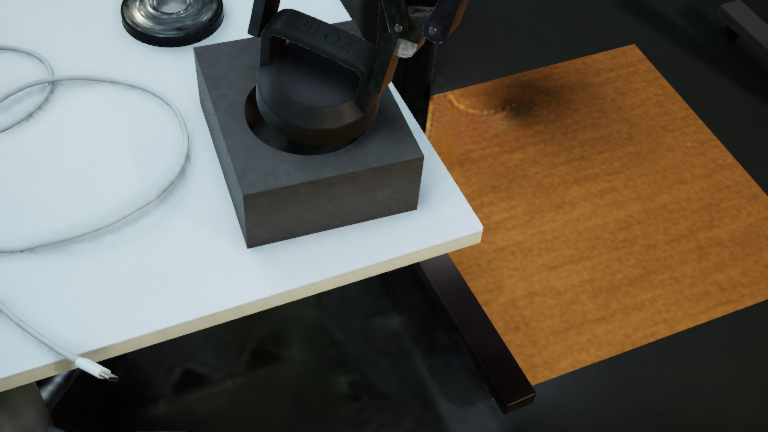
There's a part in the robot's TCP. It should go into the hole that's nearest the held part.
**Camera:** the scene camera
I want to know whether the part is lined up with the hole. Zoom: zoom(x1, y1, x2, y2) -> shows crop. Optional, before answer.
zoom(180, 0, 420, 240)
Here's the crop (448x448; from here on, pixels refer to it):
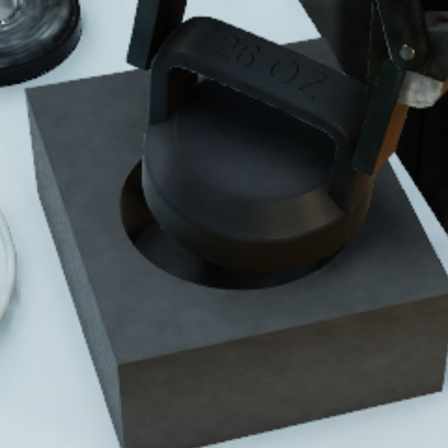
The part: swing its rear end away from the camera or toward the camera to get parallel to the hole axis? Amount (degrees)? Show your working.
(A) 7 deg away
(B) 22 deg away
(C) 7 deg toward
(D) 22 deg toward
Leading end at (257, 181)
50 mm back along its center line: (267, 76)
If it were straight, that would be at (258, 61)
The difference has a component of 13.4 px toward the camera
At about 2.09 px/mm, that's 13.4 / 2.09 = 6.4 mm
Its rear end leans asin(6.4 / 50) = 7° that way, so its leading end points away from the camera
Answer: A
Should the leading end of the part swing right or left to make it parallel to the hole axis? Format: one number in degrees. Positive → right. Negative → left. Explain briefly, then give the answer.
Leading end at (257, 181)
50 mm back along its center line: (267, 76)
If it were straight, that would be at (258, 61)
The difference has a component of 8.7 px right
At about 3.25 px/mm, that's 8.7 / 3.25 = 2.7 mm
Its rear end leans asin(2.7 / 50) = 3° that way, so its leading end points left
Answer: 3
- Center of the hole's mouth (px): (239, 204)
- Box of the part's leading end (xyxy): [142, 95, 370, 273]
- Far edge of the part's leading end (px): (258, 95)
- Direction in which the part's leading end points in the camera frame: [-0.12, 0.54, 0.84]
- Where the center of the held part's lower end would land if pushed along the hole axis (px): (257, 203)
